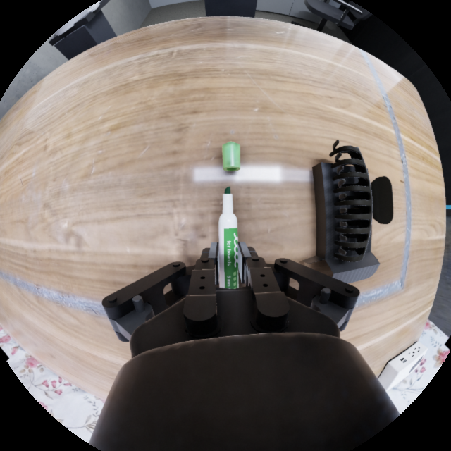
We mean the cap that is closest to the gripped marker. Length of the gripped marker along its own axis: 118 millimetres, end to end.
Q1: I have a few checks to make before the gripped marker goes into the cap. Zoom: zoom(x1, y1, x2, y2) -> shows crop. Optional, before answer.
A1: zoom(180, 140, 280, 240)
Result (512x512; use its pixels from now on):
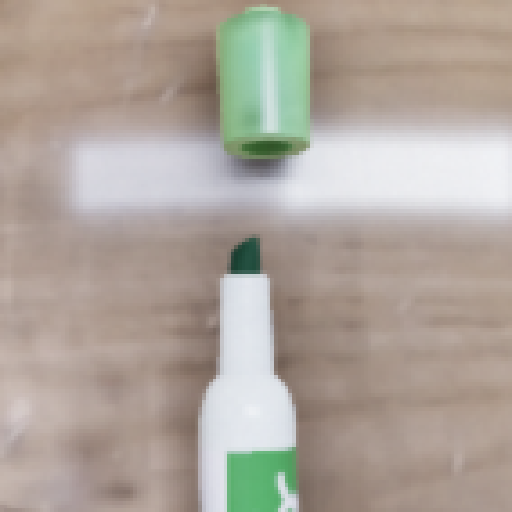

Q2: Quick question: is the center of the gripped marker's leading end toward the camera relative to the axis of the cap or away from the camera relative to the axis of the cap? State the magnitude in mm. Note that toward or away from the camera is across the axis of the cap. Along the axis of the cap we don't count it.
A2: Can't tell exactly from this view: somewhere between 10.0 mm toward and 1.0 mm away. I'd look again from closer, or from another side.
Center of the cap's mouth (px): x=266, y=147
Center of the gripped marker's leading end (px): x=249, y=236
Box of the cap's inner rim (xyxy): [239, 140, 293, 154]
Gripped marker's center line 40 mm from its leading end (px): x=253, y=474
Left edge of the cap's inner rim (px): x=239, y=148
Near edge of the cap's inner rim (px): x=266, y=139
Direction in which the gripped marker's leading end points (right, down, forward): [-0.02, -1.00, -0.10]
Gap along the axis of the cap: 17.4 mm
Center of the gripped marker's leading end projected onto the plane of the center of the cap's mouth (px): x=246, y=136
